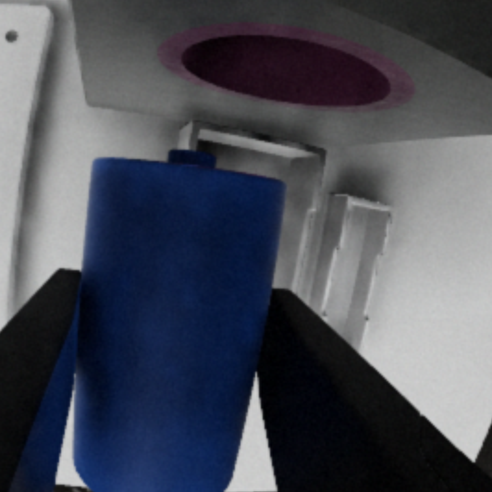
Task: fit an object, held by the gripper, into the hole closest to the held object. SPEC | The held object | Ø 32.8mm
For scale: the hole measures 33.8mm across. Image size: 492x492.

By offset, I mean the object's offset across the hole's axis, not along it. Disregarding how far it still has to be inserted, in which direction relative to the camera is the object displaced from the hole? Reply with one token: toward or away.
away

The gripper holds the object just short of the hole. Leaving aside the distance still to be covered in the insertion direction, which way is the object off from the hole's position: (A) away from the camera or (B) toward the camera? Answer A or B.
A

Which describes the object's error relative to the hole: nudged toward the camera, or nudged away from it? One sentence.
It's nudged away from the camera.

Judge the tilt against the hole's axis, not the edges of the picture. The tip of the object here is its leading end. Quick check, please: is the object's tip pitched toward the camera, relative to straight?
Yes

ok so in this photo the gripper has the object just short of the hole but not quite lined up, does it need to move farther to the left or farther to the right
farther to the right

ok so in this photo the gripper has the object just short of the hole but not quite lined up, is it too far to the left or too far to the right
too far to the left
